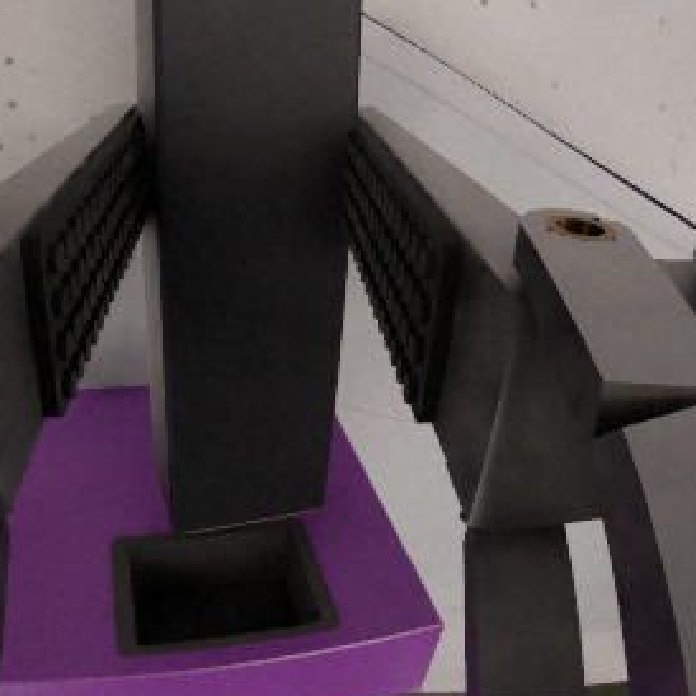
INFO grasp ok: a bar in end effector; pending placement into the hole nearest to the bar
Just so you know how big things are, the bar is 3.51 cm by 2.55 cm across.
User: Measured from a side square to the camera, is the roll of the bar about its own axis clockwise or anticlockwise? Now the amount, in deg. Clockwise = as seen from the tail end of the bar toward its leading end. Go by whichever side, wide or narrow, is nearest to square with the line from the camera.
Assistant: anticlockwise, 16°
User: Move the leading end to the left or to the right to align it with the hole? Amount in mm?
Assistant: left, 4.2 mm
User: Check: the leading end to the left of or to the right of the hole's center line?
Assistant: right
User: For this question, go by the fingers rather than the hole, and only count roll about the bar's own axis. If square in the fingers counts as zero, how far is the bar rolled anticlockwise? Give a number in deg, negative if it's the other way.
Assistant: +16
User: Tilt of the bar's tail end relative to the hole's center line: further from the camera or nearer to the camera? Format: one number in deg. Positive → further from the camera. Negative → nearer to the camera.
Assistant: +1
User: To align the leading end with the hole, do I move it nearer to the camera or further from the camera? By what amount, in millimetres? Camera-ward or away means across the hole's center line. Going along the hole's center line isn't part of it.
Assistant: nearer, 18.9 mm
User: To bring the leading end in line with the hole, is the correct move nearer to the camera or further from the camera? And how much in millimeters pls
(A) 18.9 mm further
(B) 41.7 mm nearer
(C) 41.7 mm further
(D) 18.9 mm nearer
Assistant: D
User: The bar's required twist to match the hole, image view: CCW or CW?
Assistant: CW
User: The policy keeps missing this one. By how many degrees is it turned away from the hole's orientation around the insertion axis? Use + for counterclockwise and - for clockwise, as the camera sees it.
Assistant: 5°
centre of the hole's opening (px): [218, 583]
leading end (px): [236, 488]
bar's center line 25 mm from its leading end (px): [238, 402]
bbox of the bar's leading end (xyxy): [154, 445, 325, 537]
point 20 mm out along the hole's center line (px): [217, 523]
